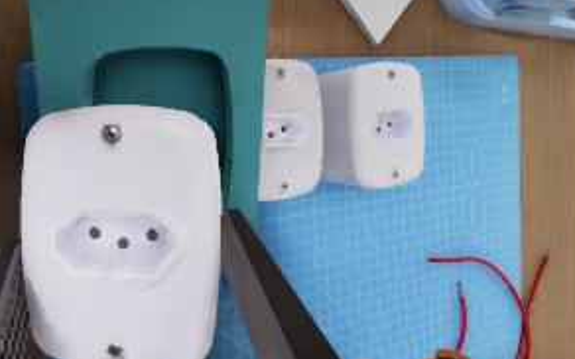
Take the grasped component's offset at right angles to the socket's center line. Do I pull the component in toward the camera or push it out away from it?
Pull it in toward the camera, 23.2 mm.
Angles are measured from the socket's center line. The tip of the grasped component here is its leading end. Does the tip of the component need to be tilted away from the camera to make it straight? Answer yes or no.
no
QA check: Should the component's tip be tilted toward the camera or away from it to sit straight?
The tip should be tilted 12° toward the camera.
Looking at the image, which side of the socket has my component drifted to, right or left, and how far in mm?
Left, 1.9 mm
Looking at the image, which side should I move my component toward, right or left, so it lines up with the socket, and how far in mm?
Right, 1.9 mm
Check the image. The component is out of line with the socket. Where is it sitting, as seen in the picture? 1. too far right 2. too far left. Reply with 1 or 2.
2
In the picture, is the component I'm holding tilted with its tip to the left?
No
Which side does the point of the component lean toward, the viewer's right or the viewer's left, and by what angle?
The viewer's right, 10°
